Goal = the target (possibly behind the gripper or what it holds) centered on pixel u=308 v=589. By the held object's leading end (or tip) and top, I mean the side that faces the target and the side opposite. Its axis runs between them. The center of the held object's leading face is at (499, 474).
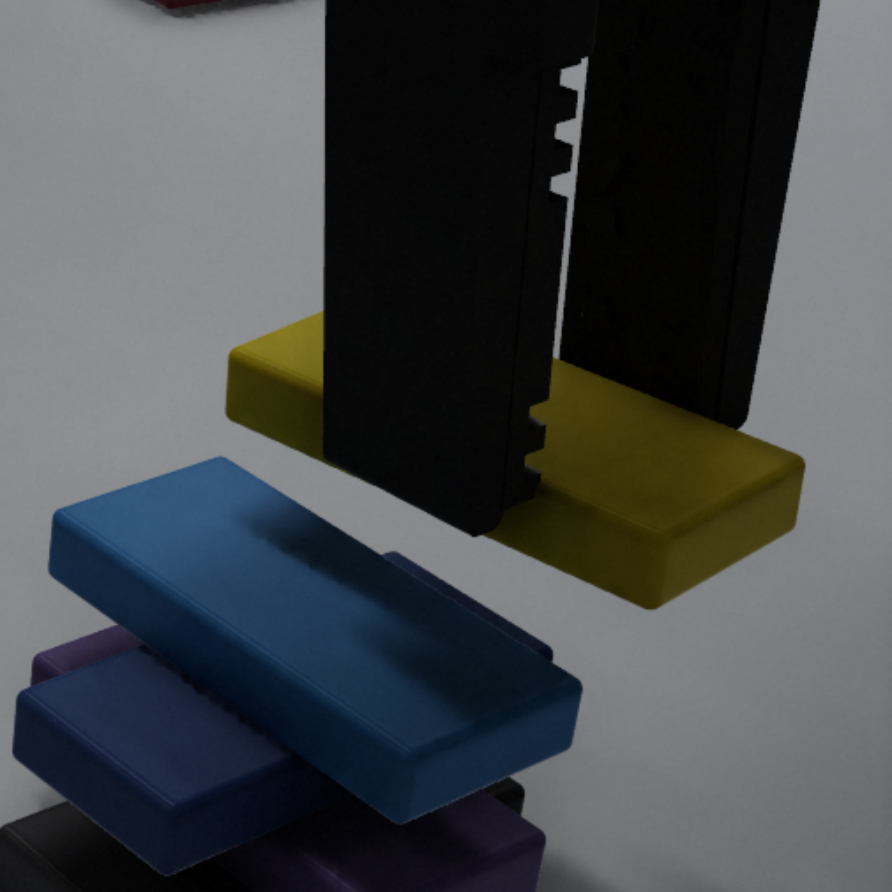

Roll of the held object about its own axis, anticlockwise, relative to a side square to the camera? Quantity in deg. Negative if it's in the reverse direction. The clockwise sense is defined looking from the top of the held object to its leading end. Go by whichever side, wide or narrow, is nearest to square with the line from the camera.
-34.6
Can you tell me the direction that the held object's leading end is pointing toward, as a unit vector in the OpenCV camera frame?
[-0.02, 0.89, 0.45]
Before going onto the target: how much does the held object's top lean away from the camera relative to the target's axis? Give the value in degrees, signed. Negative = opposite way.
0.7
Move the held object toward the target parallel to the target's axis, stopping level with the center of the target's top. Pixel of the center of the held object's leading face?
(482, 576)
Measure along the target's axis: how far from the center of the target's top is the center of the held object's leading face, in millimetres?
9.6 mm
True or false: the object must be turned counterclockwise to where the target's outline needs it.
False
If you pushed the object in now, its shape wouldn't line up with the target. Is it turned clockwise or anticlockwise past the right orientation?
It's turned anticlockwise past it.
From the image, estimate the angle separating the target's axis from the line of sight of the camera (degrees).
59.5°
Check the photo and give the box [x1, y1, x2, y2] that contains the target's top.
[45, 448, 593, 759]
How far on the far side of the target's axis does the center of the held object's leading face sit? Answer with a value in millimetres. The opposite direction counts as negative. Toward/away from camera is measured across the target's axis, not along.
6.5
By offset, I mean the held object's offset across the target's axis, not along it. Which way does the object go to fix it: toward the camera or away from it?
Toward the camera, 6.5 mm.
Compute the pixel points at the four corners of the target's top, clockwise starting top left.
(45, 506), (222, 448), (593, 680), (410, 759)
